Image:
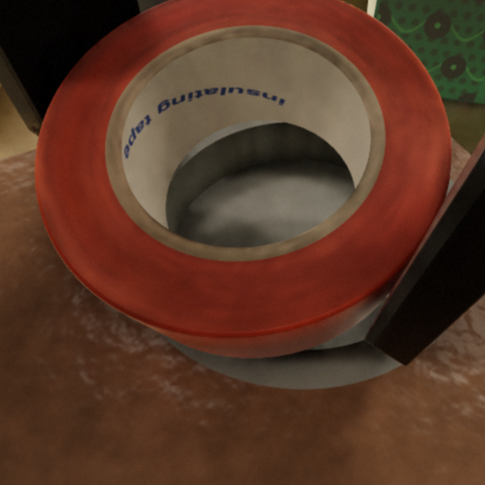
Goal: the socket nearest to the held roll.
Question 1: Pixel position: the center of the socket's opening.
(305, 215)
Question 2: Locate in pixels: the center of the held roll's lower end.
(261, 199)
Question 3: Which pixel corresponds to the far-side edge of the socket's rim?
(305, 122)
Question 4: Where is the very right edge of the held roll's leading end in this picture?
(417, 202)
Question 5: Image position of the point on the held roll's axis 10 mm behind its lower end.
(254, 168)
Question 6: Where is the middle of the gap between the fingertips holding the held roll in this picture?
(251, 212)
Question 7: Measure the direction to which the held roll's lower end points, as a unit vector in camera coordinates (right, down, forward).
[-0.02, 0.34, 0.94]
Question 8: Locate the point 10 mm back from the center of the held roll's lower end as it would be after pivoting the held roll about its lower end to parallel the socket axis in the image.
(260, 156)
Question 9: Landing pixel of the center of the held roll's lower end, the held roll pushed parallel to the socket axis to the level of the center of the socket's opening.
(262, 228)
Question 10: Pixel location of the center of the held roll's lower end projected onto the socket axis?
(308, 187)
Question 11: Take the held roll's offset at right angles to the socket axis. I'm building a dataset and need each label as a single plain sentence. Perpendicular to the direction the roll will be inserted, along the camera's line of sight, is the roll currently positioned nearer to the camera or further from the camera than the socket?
It is positioned nearer to the camera.
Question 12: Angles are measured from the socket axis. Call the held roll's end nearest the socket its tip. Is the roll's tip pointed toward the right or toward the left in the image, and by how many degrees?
Toward the right, 4°
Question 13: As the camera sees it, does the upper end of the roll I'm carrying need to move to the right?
Yes
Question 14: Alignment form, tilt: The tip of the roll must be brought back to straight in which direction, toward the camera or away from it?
The tip must be brought back 14° toward the camera.
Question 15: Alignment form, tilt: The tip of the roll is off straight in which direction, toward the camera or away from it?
The tip is off straight by 14° away from the camera.
